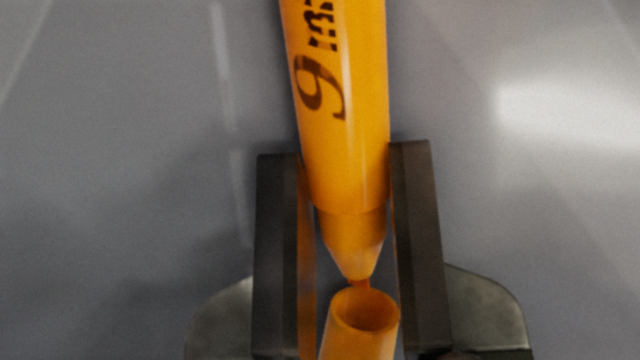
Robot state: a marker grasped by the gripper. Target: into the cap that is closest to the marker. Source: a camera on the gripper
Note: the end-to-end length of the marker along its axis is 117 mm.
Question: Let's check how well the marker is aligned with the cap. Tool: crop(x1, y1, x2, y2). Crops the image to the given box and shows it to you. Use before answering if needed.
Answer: crop(220, 150, 430, 360)
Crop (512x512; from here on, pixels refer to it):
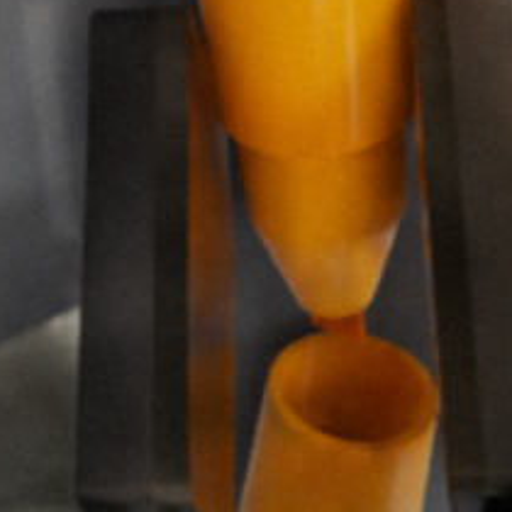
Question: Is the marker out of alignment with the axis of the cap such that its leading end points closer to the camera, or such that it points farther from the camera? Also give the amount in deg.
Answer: farther, 3°
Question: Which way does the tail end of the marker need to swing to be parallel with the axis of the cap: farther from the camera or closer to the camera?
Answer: farther
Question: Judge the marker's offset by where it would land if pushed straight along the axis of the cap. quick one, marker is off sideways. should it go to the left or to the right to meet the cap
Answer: to the right
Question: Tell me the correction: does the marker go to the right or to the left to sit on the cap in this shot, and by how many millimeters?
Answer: To the right, 1.6 millimeters
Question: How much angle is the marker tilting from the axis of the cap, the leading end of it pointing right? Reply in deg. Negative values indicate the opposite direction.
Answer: 11
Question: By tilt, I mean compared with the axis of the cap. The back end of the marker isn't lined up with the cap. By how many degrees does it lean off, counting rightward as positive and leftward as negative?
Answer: -11°
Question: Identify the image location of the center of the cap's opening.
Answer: (353, 388)
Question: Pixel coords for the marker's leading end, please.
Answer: (345, 335)
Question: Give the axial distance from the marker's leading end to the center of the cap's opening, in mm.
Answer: 5.8 mm
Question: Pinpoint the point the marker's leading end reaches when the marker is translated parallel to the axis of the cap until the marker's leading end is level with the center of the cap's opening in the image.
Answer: (336, 382)
